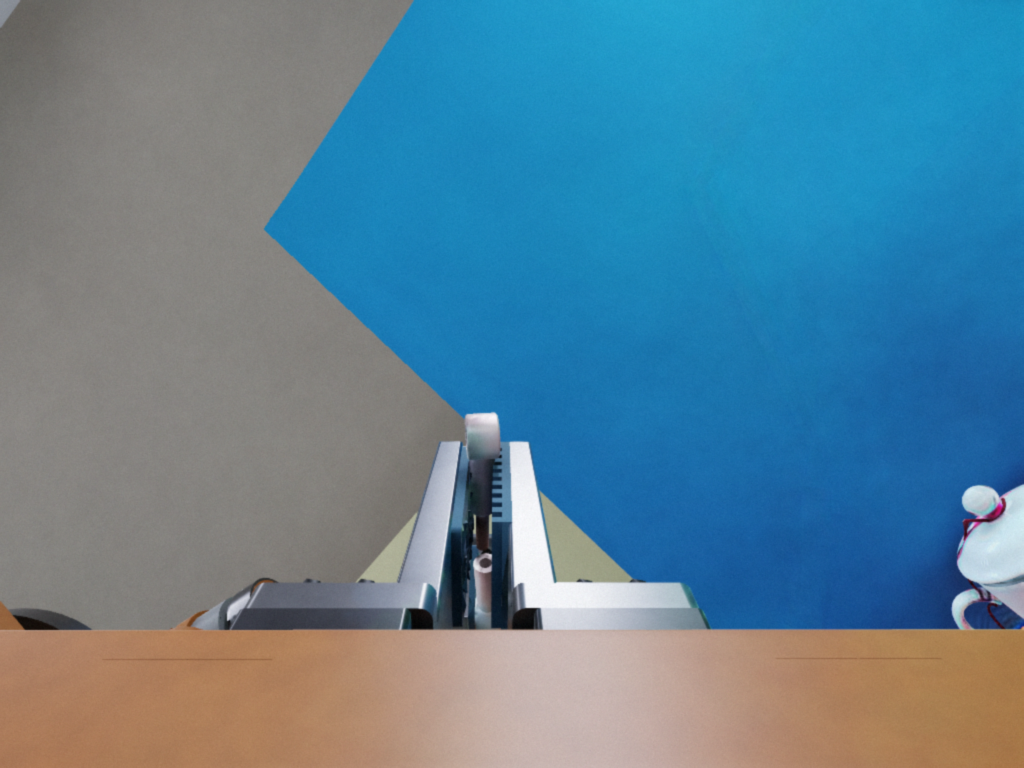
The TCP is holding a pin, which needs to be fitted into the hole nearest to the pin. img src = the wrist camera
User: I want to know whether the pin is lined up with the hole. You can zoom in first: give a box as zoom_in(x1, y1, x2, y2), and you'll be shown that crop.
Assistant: zoom_in(410, 470, 560, 620)
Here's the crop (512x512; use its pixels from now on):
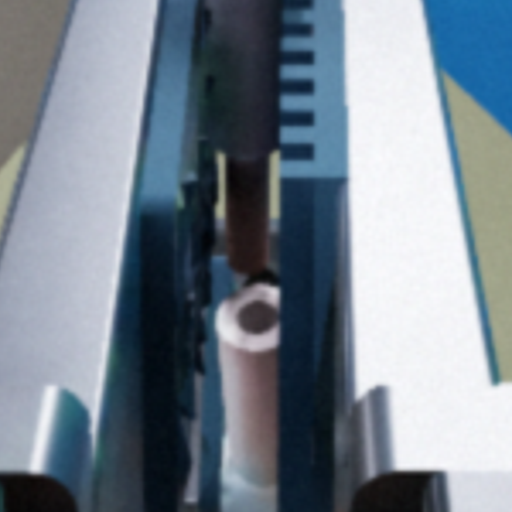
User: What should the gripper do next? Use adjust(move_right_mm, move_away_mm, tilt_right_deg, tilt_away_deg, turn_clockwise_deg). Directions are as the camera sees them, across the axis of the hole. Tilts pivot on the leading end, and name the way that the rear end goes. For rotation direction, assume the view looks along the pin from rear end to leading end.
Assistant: adjust(0.8, 1.7, 0, -2, 0)
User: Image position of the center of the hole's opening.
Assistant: [257, 318]
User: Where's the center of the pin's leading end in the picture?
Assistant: [247, 261]
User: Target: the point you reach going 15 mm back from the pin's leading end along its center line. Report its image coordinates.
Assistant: [247, 124]
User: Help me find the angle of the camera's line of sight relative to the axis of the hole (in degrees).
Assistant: 36 degrees
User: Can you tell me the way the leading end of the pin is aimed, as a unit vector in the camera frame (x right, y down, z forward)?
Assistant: [-0.02, 0.80, 0.60]
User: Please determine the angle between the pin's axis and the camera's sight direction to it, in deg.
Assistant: 40 degrees
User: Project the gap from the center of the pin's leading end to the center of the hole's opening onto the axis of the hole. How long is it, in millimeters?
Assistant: 9.4 mm
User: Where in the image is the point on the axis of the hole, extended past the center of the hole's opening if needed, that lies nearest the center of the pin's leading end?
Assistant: [257, 243]
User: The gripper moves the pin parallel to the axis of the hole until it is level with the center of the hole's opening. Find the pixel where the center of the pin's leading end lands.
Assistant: [247, 336]
